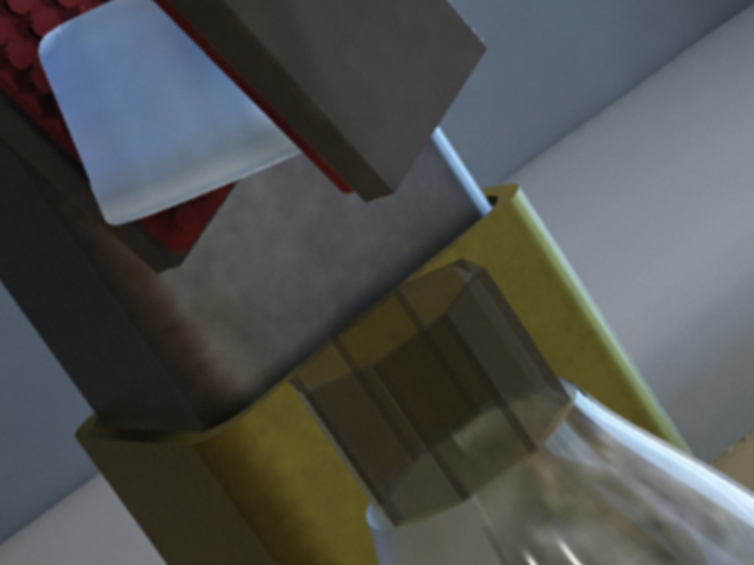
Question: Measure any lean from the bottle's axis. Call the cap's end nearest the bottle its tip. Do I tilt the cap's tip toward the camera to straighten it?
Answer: No.
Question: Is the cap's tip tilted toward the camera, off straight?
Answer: Yes.
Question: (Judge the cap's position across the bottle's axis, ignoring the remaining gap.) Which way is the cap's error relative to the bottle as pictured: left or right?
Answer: Left
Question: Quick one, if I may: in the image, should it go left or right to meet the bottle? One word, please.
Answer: right
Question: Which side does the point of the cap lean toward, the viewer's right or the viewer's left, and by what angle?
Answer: The viewer's left, 11°
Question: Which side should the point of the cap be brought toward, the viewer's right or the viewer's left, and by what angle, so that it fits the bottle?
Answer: The viewer's right, 11°
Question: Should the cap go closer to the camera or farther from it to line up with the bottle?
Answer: Closer
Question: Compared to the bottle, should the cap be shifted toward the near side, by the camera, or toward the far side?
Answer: Toward the near side, 1.6 mm.
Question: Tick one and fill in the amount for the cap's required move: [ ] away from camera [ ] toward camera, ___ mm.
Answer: Toward camera, 1.6 mm
